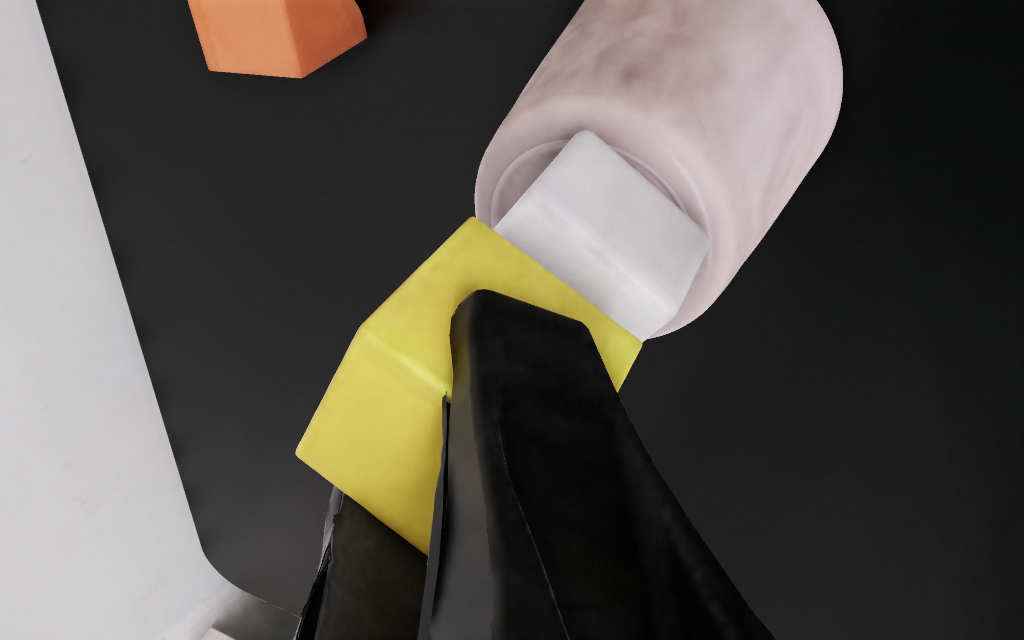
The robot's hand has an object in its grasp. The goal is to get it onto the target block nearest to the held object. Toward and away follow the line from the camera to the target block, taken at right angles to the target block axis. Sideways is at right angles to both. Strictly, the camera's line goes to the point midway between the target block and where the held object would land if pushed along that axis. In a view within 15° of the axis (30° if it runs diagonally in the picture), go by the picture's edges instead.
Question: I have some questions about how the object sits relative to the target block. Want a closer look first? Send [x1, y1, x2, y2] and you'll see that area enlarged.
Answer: [290, 190, 740, 640]
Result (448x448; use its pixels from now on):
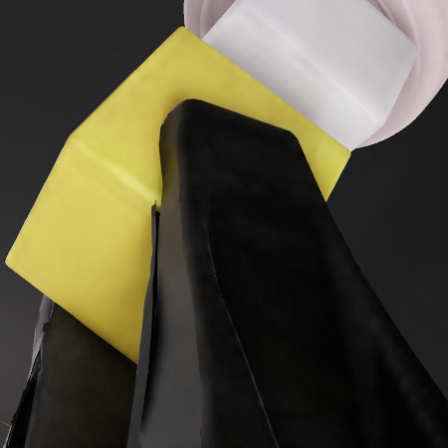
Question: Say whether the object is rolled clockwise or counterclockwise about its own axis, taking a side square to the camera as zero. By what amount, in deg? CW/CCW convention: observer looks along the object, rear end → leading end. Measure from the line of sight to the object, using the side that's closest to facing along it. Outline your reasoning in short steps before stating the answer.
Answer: Across its leading end, its midline runs from (143, 89) to (305, 208)
Square to the camera, that would run from (144, 89) to (304, 208)
So it's rolled about 1° counterclockwise
So: Counterclockwise, 1 deg
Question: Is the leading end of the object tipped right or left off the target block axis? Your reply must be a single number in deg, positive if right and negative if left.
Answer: 1
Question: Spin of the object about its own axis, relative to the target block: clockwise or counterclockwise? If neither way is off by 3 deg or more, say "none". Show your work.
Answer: Across its leading end, its midline runs from (143, 89) to (305, 208)
Matched to the target block, that would run from (148, 82) to (298, 214)
So it's rolled about 7° counterclockwise
So: Counterclockwise
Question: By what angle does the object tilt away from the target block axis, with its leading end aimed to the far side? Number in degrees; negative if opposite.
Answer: 2
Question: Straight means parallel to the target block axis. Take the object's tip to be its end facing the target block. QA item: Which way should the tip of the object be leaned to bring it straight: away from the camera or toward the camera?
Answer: The tip should be leaned 2° toward the camera.
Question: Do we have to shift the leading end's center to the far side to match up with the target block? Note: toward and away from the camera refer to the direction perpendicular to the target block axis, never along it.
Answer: No
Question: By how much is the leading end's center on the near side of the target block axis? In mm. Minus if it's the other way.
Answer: -3.8
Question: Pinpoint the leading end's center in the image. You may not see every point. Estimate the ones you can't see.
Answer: (224, 148)
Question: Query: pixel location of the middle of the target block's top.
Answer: (258, 115)
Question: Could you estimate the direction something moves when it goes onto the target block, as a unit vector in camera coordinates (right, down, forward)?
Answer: [0.41, -0.57, 0.72]
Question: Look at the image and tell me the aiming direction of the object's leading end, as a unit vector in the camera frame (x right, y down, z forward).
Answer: [0.41, -0.53, 0.74]
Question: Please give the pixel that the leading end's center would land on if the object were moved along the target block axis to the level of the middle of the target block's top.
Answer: (242, 123)
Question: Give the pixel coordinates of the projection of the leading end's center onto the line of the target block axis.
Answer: (241, 141)
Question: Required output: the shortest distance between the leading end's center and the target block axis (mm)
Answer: 4.2 mm
